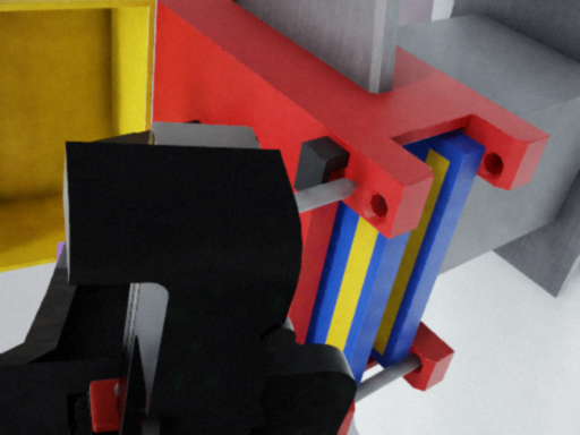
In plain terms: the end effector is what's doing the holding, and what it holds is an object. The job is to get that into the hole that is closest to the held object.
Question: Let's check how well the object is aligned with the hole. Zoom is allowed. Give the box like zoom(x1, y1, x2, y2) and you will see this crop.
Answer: zoom(250, 90, 420, 260)
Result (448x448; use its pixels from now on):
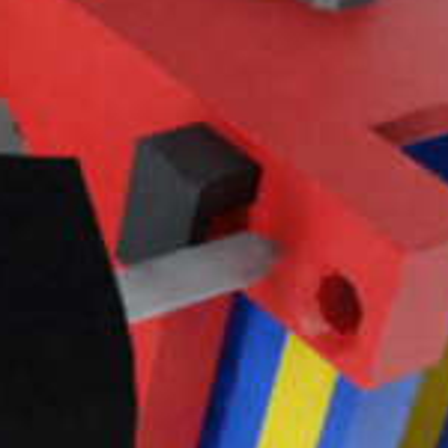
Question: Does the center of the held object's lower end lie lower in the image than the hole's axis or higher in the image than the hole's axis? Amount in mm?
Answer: Higher, 8.7 mm
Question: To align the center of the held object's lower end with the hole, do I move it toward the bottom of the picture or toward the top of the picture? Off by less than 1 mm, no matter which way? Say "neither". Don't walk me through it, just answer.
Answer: Down
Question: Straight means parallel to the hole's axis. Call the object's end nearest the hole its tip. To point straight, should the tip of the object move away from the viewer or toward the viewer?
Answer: toward
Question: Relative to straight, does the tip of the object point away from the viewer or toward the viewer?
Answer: away
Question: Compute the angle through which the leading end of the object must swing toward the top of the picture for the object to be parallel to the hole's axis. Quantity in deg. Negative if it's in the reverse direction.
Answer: 0
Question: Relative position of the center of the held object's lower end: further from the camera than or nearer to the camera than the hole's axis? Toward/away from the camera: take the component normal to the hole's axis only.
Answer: Further
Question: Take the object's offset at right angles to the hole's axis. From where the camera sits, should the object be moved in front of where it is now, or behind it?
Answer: in front
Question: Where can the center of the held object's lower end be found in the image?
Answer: (276, 248)
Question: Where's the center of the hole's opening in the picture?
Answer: (327, 307)
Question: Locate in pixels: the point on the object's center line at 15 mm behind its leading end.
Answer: (186, 277)
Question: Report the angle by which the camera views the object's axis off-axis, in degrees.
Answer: 46°
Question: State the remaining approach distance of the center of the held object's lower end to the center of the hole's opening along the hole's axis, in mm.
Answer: 1.4 mm
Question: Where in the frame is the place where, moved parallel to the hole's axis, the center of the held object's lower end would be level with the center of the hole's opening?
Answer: (284, 245)
